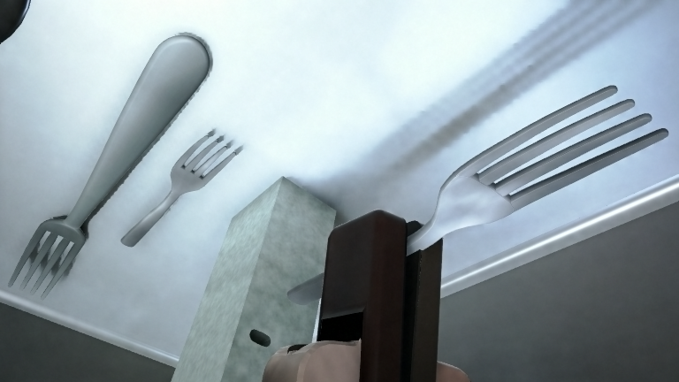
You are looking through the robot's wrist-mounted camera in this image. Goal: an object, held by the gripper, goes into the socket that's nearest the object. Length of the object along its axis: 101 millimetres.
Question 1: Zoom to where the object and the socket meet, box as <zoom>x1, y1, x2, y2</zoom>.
<zoom>180, 220, 330, 370</zoom>
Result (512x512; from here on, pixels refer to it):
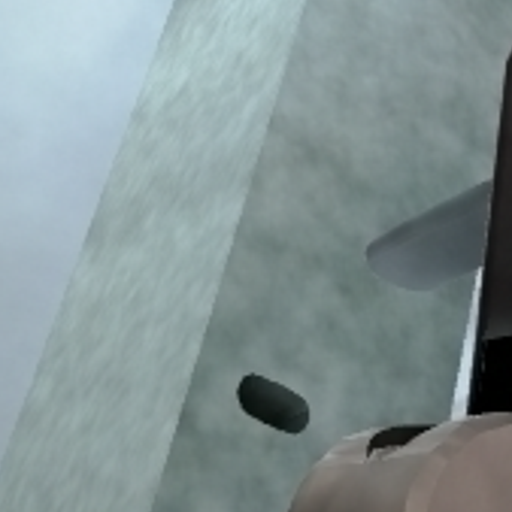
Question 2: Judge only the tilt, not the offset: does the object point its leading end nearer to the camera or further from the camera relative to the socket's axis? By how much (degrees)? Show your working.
If it were straight, the object would be seen about 41° from end-on
It's seen about 31° from end-on
Its rear end leans 41 - 31 = 10° nearer to the camera, so its leading end points further from the camera
Answer: 10 deg further
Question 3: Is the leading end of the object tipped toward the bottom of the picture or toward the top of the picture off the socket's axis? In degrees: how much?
1 deg up
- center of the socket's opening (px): [273, 404]
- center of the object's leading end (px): [390, 271]
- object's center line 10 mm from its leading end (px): [449, 241]
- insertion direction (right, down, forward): [-0.64, 0.45, 0.62]
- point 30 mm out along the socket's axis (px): [474, 305]
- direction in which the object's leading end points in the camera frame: [-0.53, 0.40, 0.74]
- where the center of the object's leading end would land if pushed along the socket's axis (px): [249, 348]
